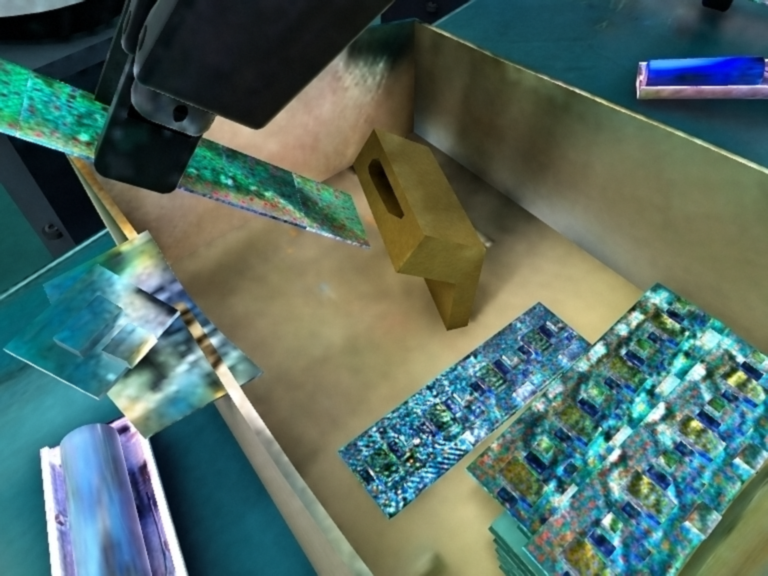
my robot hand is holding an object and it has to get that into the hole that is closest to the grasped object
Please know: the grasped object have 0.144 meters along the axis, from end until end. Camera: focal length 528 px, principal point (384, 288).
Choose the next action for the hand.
Tilt the object's rear end 5° toward the bottom of the picture and 4° away from the viewer, pivoting on its leading end. Shift the object 0.0144 m toward the top of the picture and 0.0095 m toward the viewer. Then push it straight in.
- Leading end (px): (356, 220)
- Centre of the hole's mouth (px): (384, 190)
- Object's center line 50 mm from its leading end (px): (241, 180)
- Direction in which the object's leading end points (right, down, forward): [0.76, 0.20, 0.62]
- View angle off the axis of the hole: 58°
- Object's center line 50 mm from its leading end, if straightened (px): (235, 191)
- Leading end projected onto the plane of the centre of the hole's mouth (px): (363, 222)
